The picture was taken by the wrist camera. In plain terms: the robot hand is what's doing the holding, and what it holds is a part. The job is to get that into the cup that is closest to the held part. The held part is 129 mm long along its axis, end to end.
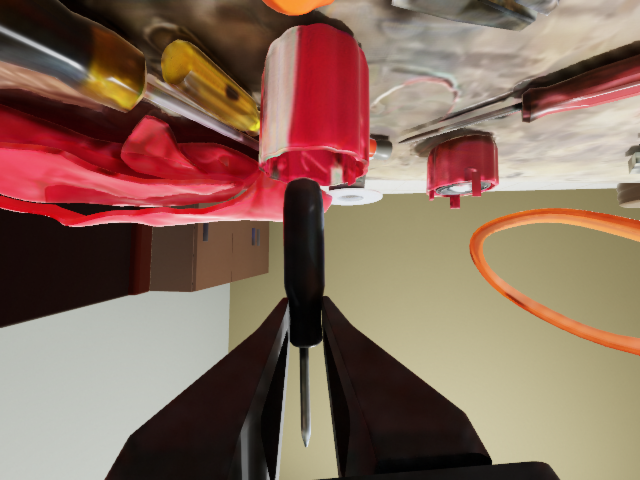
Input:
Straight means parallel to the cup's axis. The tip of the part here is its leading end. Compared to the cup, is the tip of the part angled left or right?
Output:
Left.
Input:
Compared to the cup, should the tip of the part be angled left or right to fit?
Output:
Right.
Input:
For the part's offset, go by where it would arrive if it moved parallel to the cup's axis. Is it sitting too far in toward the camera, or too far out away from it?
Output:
Too far out away from it
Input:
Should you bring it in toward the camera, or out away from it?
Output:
In toward the camera
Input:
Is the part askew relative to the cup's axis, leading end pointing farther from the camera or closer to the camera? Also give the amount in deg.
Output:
1° farther
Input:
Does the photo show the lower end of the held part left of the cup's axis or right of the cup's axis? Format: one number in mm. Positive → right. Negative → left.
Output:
-6
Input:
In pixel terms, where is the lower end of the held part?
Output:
(303, 180)
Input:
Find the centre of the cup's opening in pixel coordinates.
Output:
(314, 171)
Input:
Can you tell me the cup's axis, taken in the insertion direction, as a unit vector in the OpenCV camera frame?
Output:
[0.00, -1.00, 0.06]
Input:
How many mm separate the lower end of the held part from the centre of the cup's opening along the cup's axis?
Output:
1 mm
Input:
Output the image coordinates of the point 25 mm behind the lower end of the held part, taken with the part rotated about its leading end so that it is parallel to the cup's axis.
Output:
(302, 228)
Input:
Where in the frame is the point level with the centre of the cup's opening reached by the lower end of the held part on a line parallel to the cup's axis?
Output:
(303, 178)
